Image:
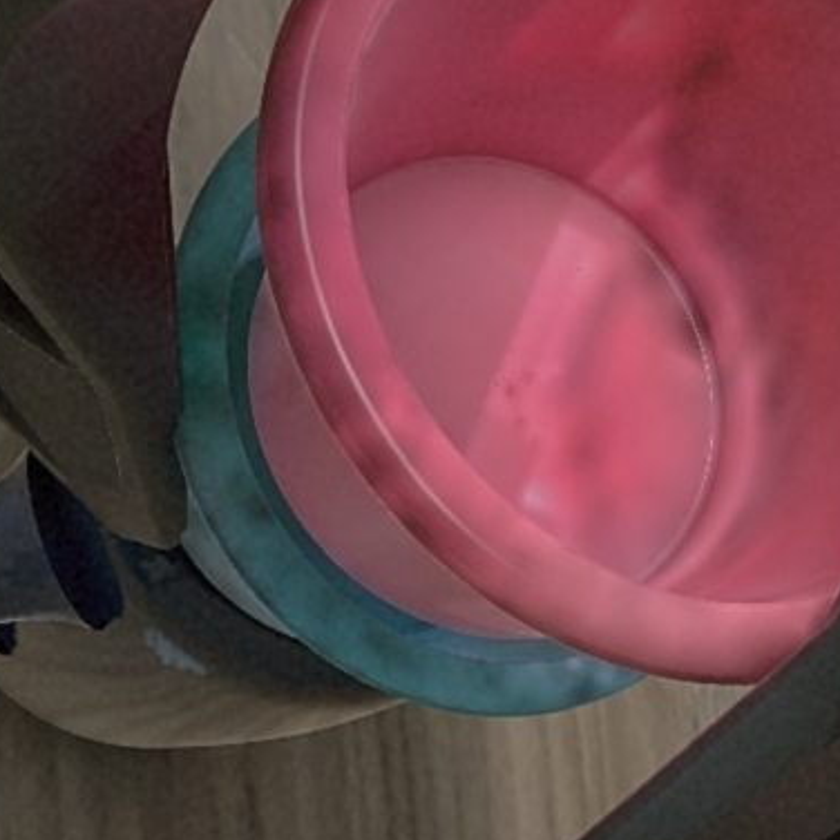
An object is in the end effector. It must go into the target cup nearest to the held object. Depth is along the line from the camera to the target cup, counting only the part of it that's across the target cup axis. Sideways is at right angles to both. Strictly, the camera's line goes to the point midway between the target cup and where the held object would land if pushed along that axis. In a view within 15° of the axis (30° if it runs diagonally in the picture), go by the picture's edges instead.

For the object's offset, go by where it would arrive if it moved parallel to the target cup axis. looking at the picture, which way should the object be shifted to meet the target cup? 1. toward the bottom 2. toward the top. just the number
2

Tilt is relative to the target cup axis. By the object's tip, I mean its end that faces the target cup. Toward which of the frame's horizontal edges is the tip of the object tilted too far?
Toward the bottom edge

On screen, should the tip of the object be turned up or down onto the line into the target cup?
up

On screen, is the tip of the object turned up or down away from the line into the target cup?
down

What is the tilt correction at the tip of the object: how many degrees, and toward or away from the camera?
2° toward the camera

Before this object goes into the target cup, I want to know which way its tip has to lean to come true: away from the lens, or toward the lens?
Toward the lens

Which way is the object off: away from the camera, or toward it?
toward

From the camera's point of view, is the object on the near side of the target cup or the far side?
The near side.

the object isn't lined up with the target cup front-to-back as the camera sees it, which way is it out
forward, toward the camera
